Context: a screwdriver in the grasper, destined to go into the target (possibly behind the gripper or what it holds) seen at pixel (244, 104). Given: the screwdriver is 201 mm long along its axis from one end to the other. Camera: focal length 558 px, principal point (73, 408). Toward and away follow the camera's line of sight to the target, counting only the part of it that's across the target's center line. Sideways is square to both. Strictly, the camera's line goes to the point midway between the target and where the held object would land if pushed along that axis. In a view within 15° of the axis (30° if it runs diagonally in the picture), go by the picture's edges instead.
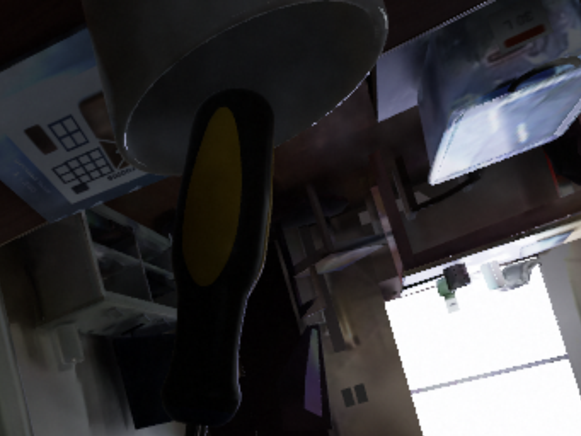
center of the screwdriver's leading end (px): (235, 100)
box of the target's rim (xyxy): [127, 2, 377, 171]
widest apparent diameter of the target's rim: 276 px
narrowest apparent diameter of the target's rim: 121 px
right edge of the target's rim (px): (377, 42)
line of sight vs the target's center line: 63°
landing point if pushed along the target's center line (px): (233, 93)
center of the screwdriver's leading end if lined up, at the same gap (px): (246, 110)
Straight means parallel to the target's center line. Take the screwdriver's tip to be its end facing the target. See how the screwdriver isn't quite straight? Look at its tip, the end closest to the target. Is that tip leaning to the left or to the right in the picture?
Right
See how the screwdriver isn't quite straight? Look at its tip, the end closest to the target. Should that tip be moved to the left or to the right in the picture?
Left
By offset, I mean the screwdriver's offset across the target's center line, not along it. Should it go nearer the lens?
No
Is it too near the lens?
Yes
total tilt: 21°
